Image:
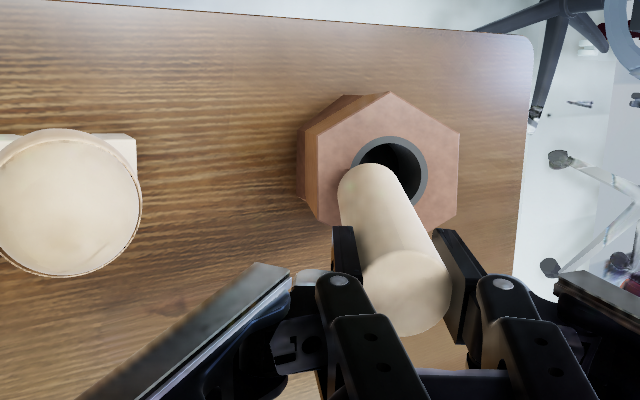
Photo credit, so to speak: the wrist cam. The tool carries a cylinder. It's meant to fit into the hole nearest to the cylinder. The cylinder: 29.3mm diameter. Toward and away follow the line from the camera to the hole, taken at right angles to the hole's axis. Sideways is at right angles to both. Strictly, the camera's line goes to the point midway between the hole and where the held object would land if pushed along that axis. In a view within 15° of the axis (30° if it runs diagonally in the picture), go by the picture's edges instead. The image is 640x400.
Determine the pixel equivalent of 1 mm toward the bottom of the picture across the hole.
2.1
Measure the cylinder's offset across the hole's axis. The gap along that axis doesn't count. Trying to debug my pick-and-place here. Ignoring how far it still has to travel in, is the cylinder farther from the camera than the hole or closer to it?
Closer
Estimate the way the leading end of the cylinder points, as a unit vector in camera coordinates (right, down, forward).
[-0.02, -0.35, 0.94]
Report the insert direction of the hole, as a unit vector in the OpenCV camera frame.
[-0.13, -0.17, 0.98]
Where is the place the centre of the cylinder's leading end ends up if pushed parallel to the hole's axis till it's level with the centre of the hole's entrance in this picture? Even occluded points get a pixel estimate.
[366, 191]
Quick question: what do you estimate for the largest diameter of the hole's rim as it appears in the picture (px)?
67 px
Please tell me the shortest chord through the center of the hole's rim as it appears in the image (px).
64 px
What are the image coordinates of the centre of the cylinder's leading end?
[368, 192]
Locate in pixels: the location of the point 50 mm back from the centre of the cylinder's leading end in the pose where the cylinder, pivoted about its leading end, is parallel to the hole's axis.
[399, 214]
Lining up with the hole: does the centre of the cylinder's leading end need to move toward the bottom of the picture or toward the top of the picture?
Up
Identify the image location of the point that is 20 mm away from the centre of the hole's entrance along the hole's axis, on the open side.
[401, 182]
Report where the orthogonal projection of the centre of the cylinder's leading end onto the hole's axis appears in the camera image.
[391, 177]
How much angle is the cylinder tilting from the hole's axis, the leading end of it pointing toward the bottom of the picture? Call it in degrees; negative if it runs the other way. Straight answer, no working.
-12
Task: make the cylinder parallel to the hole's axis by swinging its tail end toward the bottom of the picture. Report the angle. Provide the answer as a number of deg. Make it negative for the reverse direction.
-12
